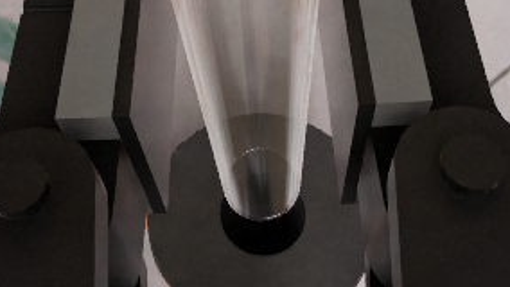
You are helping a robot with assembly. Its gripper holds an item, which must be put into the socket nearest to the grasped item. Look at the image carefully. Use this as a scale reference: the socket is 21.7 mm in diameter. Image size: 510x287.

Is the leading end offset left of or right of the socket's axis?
Left

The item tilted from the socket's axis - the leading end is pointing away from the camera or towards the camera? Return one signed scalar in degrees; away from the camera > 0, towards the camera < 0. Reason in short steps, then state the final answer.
Leading end at (261,183)
50 mm back along its center line: (255,105)
If it were straight, that would be at (277,86)
The difference has a component of 21.9 px towards the camera
At about 4.64 px/mm, that's 21.9 / 4.64 = 4.7 mm
Its tail end leans asin(4.7 / 50) = 5° that way, so its leading end points away from the camera
So: 5

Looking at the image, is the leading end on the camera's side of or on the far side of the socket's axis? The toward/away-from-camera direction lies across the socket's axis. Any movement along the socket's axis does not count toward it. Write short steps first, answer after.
Leading end at (261,183), socket at (263,213)
Gap along the axis ≈ 1.6 mm
Pushed straight in, it lands at (261,185)
Its miss has a component of 26.6 px away from the camera
Scale that way ≈ 3.72 px/mm
Offset = 26.6 / 3.72 = 7.2 mm
So: Far side

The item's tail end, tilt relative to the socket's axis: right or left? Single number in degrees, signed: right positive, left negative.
-4

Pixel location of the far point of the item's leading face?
(267,147)

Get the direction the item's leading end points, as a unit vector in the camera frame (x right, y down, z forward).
[0.02, 0.41, 0.91]

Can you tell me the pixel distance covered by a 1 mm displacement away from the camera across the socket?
3.8
